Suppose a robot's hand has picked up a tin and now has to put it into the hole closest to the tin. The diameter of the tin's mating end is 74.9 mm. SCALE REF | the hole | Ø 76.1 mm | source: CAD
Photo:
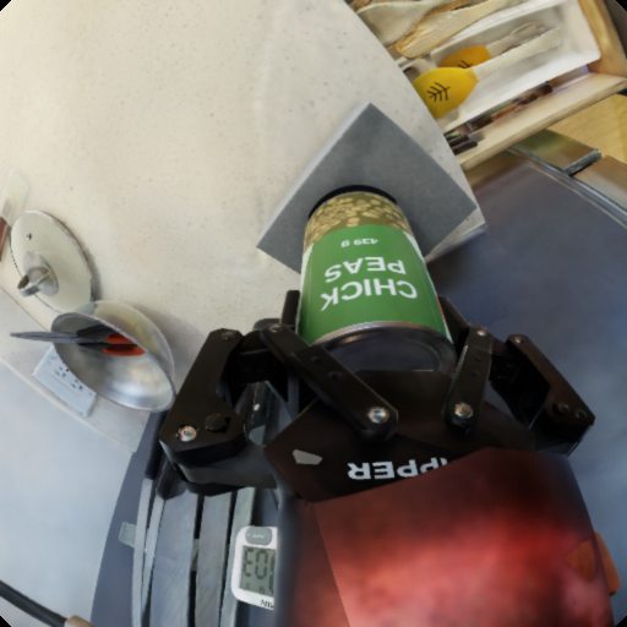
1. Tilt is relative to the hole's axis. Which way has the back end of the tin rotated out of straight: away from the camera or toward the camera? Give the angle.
Away from the camera, 7°
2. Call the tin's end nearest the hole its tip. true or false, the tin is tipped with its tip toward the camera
true
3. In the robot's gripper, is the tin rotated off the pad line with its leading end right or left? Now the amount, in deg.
right, 1 deg
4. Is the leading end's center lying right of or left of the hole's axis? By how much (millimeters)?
left, 0.4 mm
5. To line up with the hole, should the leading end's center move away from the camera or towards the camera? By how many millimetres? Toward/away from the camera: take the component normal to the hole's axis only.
away, 0.3 mm
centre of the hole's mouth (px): [357, 234]
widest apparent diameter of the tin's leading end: 104 px
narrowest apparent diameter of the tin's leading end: 86 px
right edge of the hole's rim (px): [408, 226]
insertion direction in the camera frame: [0.04, -0.65, 0.76]
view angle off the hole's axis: 26 deg
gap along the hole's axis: 7.3 mm
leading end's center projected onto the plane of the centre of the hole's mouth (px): [356, 234]
